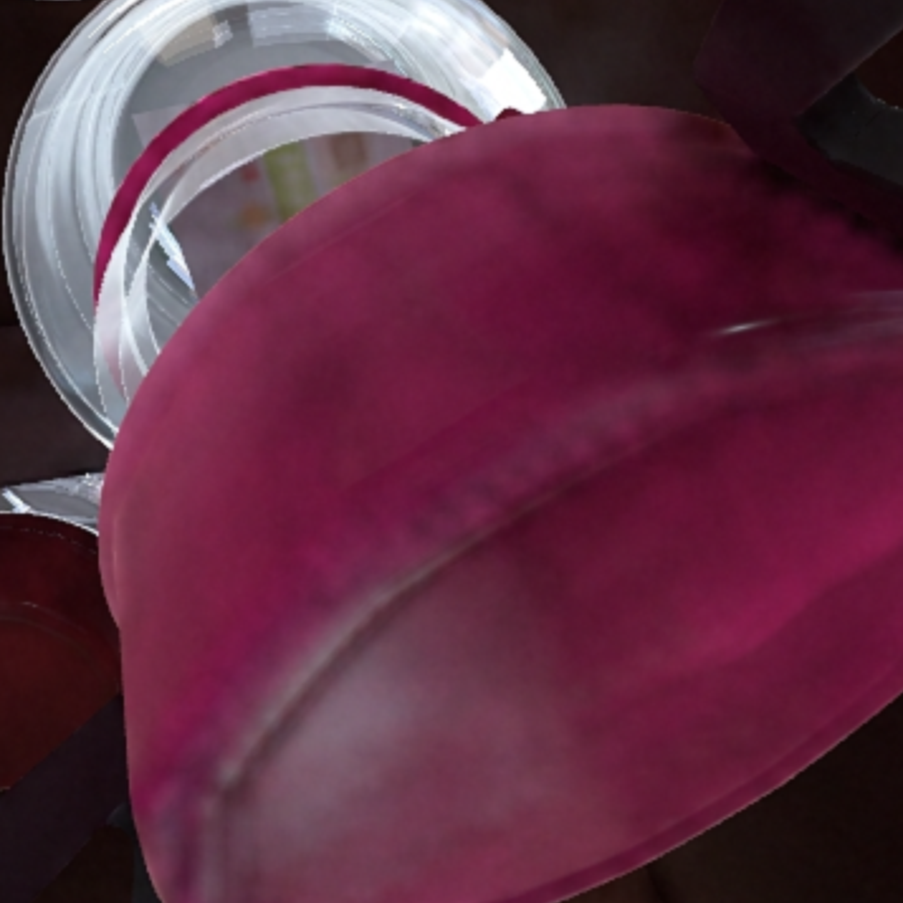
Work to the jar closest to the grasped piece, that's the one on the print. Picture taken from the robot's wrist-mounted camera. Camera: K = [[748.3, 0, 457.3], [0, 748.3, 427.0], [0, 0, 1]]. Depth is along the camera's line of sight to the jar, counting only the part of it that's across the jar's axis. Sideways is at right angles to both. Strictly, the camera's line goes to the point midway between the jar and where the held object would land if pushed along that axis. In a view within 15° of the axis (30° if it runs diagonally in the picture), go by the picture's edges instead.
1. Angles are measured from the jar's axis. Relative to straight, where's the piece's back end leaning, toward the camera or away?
It's leaning away from the camera.
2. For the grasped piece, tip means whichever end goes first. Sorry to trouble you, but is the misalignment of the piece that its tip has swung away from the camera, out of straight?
No
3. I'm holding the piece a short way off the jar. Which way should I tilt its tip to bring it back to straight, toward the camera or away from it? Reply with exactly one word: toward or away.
away
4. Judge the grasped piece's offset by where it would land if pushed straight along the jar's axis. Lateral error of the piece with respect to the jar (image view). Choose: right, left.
Right
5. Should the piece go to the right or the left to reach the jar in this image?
The left
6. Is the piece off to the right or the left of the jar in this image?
The right
